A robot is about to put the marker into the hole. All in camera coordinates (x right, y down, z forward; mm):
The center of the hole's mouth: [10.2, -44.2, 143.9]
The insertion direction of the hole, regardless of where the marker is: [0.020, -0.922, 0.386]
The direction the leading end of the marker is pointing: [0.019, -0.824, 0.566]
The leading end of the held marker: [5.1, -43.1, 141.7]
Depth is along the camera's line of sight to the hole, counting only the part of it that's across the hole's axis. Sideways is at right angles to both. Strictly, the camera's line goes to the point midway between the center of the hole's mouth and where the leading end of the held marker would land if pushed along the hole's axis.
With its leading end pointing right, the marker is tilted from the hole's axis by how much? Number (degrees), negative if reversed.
-0.6

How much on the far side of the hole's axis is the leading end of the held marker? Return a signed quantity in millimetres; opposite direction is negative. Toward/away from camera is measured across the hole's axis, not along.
-2

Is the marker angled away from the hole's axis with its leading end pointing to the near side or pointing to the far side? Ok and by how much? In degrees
Far side, 11.7°

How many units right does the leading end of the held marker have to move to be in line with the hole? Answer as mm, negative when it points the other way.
5
